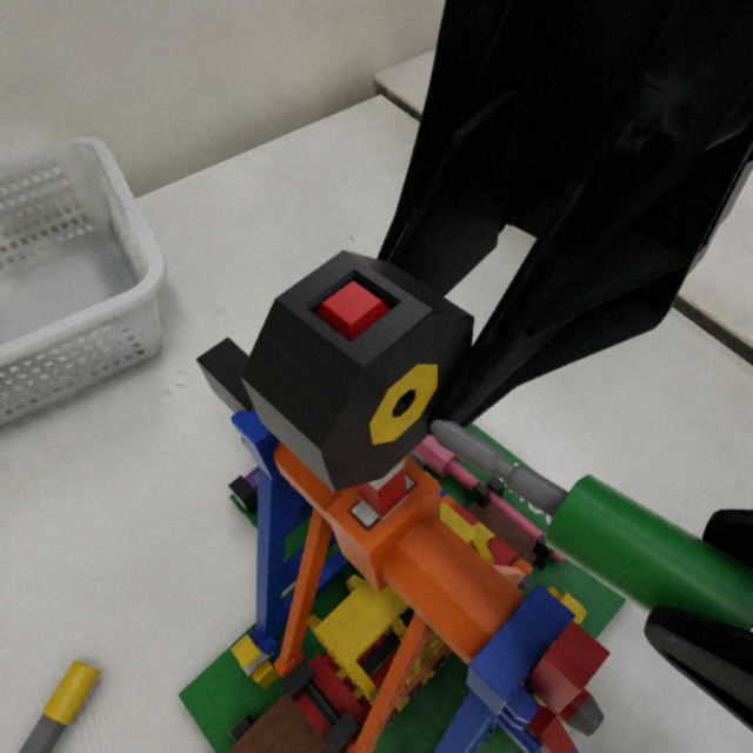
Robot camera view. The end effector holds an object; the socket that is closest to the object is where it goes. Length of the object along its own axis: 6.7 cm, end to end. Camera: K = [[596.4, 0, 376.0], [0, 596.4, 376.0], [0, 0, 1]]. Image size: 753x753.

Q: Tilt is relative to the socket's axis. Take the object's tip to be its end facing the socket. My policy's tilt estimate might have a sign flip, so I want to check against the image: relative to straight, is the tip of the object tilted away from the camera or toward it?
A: The tip is tilted away from the camera.

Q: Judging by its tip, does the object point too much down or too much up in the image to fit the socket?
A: down
